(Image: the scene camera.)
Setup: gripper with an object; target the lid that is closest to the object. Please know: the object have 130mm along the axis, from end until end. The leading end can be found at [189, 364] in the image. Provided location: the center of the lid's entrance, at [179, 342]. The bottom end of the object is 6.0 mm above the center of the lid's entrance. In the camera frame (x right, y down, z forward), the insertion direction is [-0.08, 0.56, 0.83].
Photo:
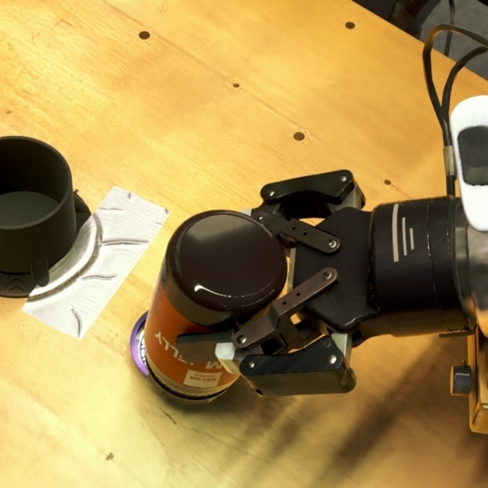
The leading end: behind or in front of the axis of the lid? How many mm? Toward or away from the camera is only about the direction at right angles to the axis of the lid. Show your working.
Leading end at [189, 364], lid at [179, 342]
Gap along the axis ≈ 6.0 mm
Pushed straight in, it lands at [189, 368]
Its miss has a component of 25.4 px toward the viewer
Scale that way ≈ 1.32 px/mm
Offset = 25.4 / 1.32 = 19.2 mm
Answer: 19.2 mm in front

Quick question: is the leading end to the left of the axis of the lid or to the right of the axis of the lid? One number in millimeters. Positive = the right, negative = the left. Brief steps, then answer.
Leading end at [189, 364], lid at [179, 342]
Gap along the axis ≈ 6.0 mm
Pushed straight in, it lands at [189, 368]
Its miss has a component of 11.4 px to the right
Scale that way ≈ 1.5 px/mm
Offset = 11.4 / 1.5 = 7.6 mm
Answer: 7.6

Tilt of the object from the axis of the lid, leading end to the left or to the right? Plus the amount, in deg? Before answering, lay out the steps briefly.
Leading end at [189, 364]
50 mm back along its center line: [203, 326]
If it were straight, that would be at [192, 327]
The difference has a component of 11.3 px to the right
At about 1.6 px/mm, that's 11.3 / 1.6 = 7.1 mm
Its top leans asin(7.1 / 50) = 8° that way, so its leading end points to the left
Answer: 8° left

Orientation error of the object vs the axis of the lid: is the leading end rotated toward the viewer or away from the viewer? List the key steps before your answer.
Leading end at [189, 364]
50 mm back along its center line: [203, 326]
If it were straight, that would be at [192, 327]
The difference has a component of 2.1 px away from the viewer
At about 1.39 px/mm, that's 2.1 / 1.39 = 1.5 mm
Its top leans asin(1.5 / 50) = 2° that way, so its leading end points toward the viewer
Answer: toward
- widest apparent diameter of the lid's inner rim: 88 px
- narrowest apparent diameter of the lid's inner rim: 77 px
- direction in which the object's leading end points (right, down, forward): [-0.22, 0.57, 0.80]
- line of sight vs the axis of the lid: 29°
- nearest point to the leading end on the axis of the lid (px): [179, 338]
